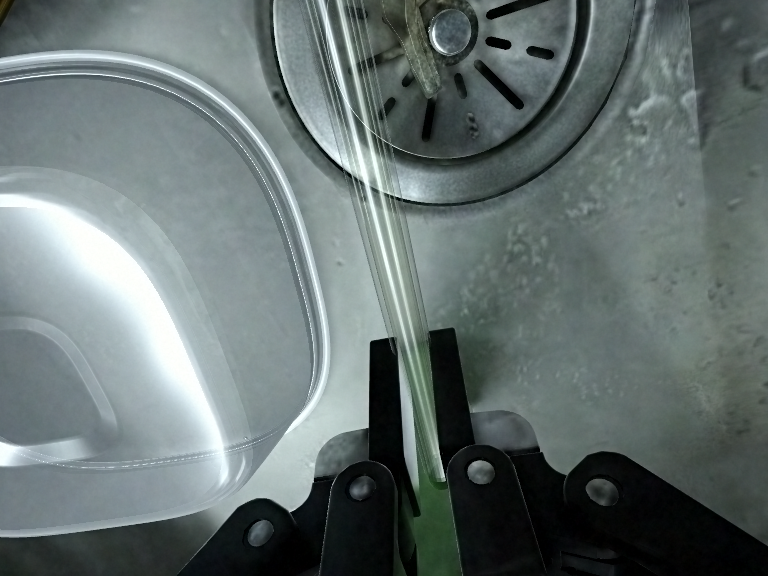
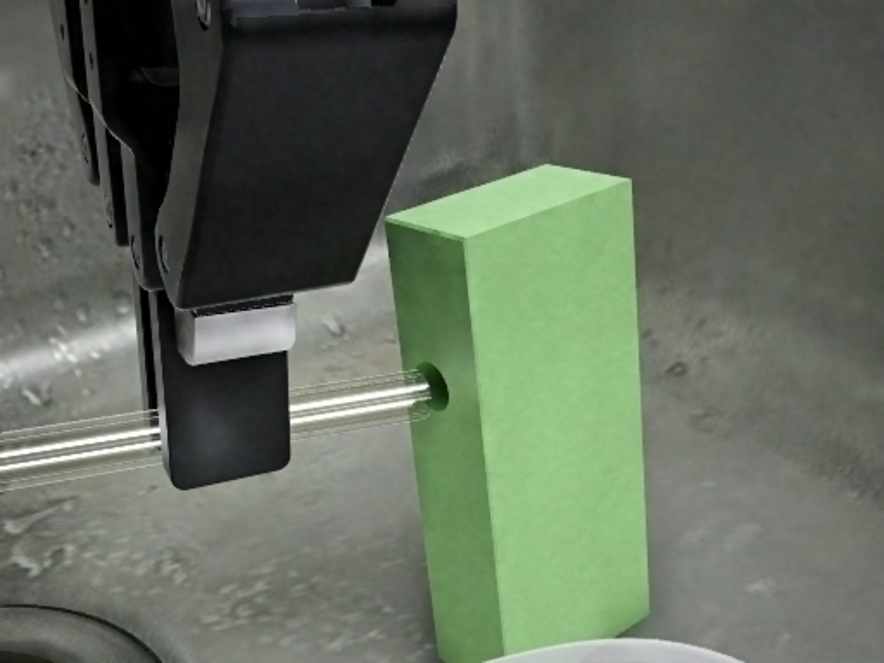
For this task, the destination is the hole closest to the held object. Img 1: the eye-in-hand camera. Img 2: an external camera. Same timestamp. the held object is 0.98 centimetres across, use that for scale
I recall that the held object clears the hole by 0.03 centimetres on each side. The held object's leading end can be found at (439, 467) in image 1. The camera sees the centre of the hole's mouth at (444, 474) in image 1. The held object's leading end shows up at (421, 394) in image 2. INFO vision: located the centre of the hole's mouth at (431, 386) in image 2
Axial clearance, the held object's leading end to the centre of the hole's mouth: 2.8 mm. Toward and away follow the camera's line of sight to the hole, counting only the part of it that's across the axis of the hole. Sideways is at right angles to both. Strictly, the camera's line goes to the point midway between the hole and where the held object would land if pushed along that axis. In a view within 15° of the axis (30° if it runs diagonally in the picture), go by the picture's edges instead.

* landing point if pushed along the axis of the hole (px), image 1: (443, 473)
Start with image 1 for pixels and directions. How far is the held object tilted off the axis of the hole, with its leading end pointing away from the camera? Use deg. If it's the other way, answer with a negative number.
11
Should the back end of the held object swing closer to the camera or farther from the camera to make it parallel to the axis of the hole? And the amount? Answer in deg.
11 degrees farther
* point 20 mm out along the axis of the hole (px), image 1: (417, 431)
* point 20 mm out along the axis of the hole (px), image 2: (349, 423)
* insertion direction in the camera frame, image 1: [0.44, 0.78, 0.44]
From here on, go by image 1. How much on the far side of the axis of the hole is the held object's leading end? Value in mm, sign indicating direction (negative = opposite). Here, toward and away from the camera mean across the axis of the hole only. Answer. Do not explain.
0.6
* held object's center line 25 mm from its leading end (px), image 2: (299, 413)
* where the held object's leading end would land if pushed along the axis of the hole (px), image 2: (432, 389)
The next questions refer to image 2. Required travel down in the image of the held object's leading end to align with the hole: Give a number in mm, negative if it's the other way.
-0.6
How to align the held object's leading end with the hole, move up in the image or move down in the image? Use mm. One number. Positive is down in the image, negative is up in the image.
-0.6
